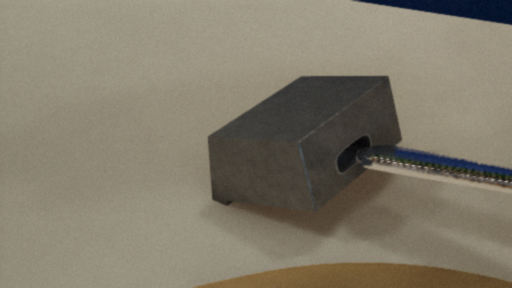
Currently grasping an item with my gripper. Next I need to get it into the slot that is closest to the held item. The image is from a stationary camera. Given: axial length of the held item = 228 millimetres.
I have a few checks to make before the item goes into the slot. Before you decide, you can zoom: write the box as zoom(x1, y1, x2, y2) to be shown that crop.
zoom(300, 70, 510, 280)
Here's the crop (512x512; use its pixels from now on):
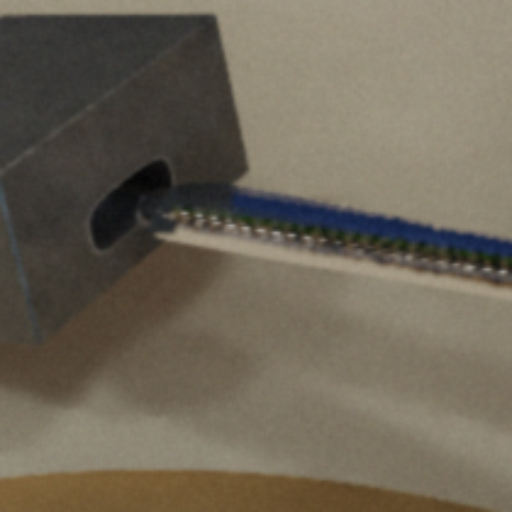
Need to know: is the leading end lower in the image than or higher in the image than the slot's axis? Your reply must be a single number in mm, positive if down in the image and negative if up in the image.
-0.3
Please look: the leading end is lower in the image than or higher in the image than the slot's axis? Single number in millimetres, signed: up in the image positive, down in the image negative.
0.3
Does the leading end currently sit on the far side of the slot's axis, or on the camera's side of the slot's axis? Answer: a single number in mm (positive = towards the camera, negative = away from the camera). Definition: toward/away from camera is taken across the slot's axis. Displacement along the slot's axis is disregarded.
-3.9
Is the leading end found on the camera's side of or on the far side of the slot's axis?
far side
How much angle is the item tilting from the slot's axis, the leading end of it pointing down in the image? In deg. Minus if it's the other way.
-6.0
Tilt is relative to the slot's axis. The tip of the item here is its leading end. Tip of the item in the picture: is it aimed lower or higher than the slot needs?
higher
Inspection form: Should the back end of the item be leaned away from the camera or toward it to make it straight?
The back end should be leaned 4.4° toward the camera.
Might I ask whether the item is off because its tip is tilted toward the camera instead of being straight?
Yes
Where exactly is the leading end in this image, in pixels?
[150, 201]
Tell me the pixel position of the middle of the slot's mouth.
[131, 202]
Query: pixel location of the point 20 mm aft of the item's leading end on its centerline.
[271, 225]
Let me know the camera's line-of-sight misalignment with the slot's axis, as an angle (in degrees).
54.6
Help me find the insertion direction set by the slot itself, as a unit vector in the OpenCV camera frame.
[-0.75, -0.05, 0.67]
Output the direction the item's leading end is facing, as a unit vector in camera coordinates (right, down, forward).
[-0.78, -0.16, 0.60]
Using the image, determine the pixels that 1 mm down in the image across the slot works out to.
6.9
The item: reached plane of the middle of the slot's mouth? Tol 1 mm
yes
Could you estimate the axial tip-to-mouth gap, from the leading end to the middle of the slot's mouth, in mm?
0.5
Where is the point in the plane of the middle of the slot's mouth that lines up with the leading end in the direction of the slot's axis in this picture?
[147, 201]
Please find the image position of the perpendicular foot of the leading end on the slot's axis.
[134, 202]
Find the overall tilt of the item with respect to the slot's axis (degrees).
7.4
